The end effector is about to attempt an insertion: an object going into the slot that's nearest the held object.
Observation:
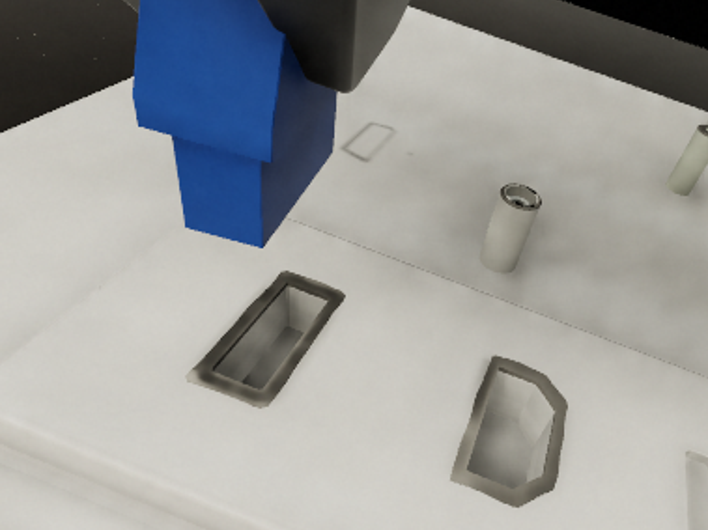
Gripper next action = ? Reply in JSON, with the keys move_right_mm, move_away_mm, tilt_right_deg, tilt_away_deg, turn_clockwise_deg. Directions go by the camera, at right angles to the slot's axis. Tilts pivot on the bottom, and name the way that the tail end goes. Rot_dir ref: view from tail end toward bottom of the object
{"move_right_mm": 0.6, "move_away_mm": 6.7, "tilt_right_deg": 0, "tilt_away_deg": -1, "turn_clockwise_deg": 8}

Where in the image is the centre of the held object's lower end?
(268, 184)

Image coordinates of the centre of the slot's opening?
(275, 331)

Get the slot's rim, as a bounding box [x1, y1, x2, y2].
[209, 281, 330, 391]

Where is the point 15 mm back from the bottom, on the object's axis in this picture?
(266, 27)

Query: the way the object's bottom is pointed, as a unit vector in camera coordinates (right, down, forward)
[-0.23, 0.72, 0.65]

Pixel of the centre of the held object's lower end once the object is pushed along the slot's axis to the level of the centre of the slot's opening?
(270, 368)

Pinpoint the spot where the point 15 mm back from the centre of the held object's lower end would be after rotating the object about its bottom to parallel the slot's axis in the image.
(267, 28)
